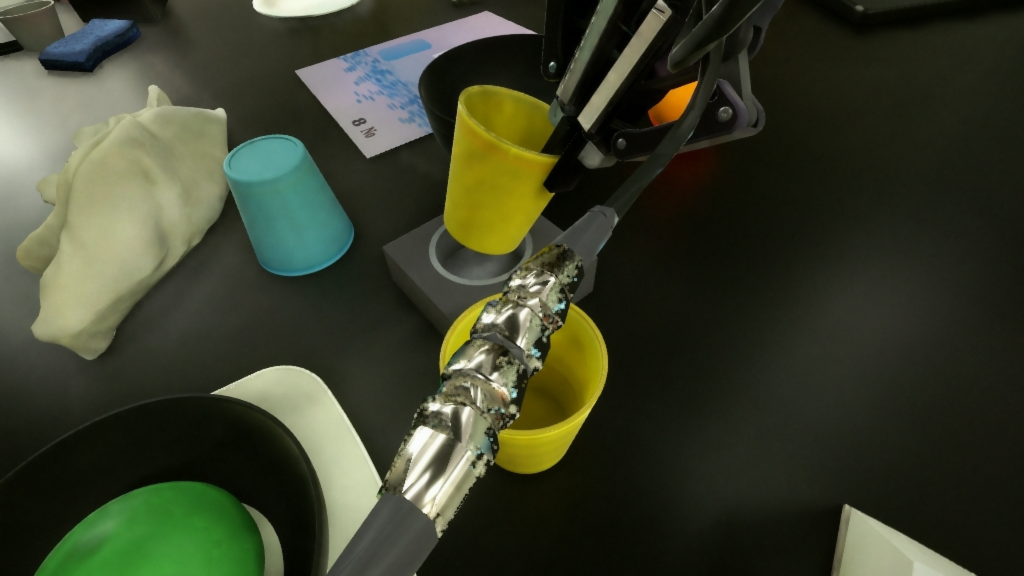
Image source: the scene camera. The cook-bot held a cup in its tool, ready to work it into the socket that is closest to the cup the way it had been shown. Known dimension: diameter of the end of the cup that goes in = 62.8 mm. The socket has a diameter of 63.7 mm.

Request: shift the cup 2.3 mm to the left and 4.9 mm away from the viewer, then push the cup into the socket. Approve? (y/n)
No. That move goes the wrong way. Swing the cup's top 22° to the left and 5° toward the viewer, pivoting on its lower end. Move the cup 2.3 mm to the left and 4.9 mm toward the viewer. Then push it straight in.
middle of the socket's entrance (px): (480, 245)
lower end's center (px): (482, 228)
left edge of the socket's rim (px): (435, 250)
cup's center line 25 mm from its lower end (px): (493, 199)
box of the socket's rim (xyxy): [435, 215, 526, 280]
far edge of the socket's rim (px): (477, 215)
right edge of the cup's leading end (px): (519, 236)
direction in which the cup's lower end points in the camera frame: [-0.34, 0.69, 0.64]
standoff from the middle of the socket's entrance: 11.0 mm
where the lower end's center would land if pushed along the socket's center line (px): (483, 240)
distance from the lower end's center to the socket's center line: 5.4 mm
